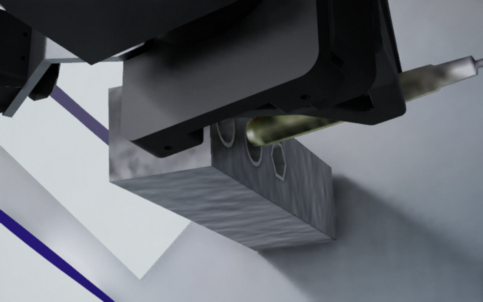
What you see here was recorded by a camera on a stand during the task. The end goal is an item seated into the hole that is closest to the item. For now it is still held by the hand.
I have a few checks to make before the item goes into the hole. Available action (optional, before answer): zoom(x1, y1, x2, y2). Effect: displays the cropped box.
zoom(190, 70, 320, 200)
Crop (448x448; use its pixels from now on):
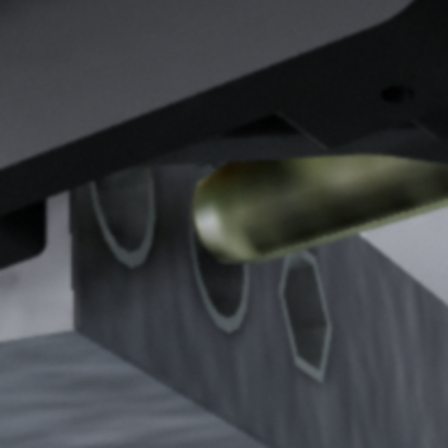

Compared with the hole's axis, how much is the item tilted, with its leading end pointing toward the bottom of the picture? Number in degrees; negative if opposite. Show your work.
Leading end at [202, 225]
20 mm back along its center line: [369, 173]
If it were straight, that would be at [379, 195]
The difference has a component of 23.6 px toward the top of the picture
At about 9.54 px/mm, that's 23.6 / 9.54 = 2.5 mm
Its back end leans asin(2.5 / 20) = 7° that way, so its leading end points toward the bottom of the picture
So: 7

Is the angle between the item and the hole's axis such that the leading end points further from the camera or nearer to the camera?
Further

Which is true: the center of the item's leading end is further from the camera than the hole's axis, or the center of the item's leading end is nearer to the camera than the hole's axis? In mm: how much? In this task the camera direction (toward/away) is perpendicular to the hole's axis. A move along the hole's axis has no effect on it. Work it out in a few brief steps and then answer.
Leading end at [202, 225], hole at [219, 248]
Gap along the axis ≈ 1.1 mm
Pushed straight in, it lands at [193, 226]
Its miss has a component of 21.6 px nearer to the camera
Scale that way ≈ 3.14 px/mm
Offset = 21.6 / 3.14 = 6.9 mm
So: Nearer, 6.9 mm

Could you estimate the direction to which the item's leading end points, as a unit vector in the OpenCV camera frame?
[-0.87, 0.26, 0.42]

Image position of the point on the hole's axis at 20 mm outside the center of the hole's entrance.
[393, 219]

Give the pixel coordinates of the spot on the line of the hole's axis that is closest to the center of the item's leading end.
[228, 246]

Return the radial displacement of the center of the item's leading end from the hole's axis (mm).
7.4 mm
